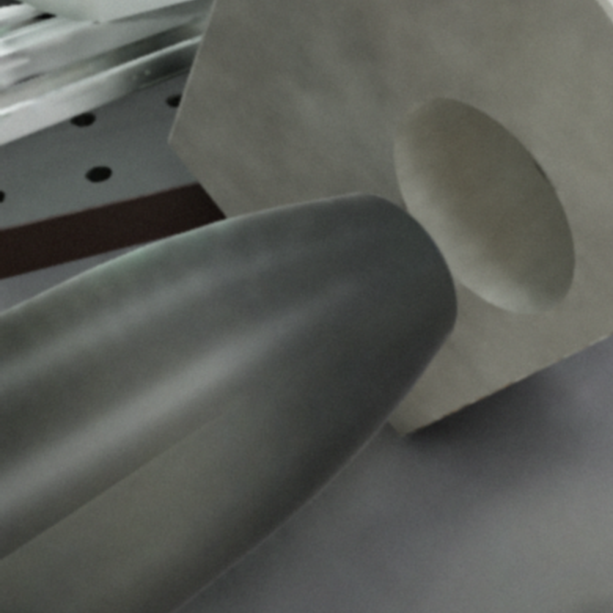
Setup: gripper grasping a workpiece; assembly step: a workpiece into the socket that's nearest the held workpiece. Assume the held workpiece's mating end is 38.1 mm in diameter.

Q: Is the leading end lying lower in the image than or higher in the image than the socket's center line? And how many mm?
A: 0 mm

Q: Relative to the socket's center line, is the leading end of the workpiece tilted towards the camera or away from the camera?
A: away

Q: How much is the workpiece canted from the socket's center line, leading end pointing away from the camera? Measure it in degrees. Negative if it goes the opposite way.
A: 3

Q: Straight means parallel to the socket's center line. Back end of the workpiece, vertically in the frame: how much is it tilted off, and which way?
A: 2°, up

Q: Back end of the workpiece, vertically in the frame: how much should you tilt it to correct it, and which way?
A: 2°, down

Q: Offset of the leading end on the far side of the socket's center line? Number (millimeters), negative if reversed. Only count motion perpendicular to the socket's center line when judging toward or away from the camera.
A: 0

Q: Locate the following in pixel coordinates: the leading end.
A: (402, 265)

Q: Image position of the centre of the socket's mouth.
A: (479, 212)

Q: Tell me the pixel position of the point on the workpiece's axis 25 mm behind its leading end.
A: (262, 355)

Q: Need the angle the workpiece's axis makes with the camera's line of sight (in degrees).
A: 60

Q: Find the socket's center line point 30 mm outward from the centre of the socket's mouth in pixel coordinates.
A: (332, 314)

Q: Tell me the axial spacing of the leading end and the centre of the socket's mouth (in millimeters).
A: 17

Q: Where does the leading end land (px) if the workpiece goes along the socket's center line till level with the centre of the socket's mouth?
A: (479, 212)

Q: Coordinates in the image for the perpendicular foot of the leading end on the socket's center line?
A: (403, 265)

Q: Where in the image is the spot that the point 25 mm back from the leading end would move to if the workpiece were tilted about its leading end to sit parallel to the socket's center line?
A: (263, 361)
